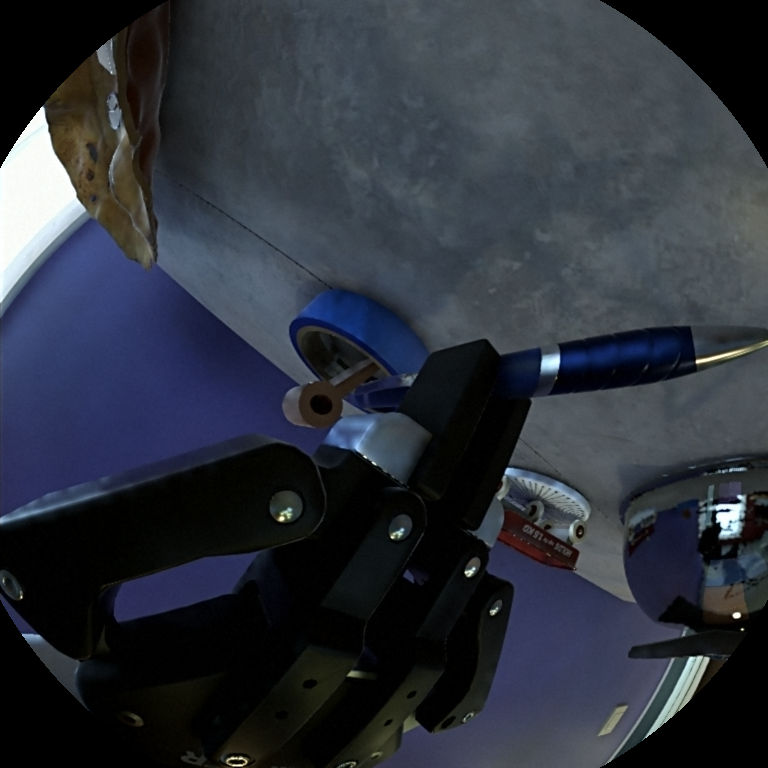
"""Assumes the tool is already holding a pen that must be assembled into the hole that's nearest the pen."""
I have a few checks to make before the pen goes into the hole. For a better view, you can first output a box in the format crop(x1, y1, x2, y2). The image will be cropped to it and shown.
crop(290, 340, 410, 460)
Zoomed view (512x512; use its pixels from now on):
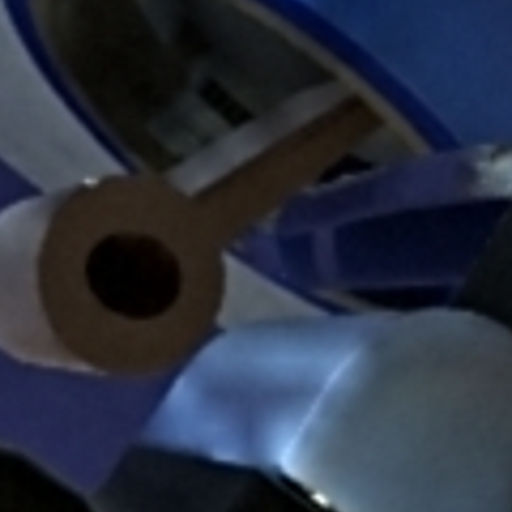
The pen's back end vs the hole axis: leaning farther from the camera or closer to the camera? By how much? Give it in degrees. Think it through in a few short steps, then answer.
If it were straight, the pen would be seen about 26° from end-on
It's seen about 26° from end-on
Its back end leans 26 - 26 = 0°
Final answer: 0 degrees
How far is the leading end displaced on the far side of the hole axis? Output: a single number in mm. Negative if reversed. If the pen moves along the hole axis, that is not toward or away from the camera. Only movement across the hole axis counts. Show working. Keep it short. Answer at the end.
Leading end at [262, 247], hole at [134, 275]
Gap along the axis ≈ 28.9 mm
Pushed straight in, it lands at [167, 257]
Its miss has a component of 34.3 px farther from the camera
Scale that way ≈ 7.23 px/mm
Offset = 34.3 / 7.23 = 4.7 mm
Final answer: 4.7
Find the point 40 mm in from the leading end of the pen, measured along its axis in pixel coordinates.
[471, 219]
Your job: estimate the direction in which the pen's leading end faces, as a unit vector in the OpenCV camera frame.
[-0.53, 0.10, 0.84]
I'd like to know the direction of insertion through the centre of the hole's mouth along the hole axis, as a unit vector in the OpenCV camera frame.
[-0.52, 0.08, 0.85]
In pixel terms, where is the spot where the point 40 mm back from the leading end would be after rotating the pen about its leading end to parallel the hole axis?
[470, 225]
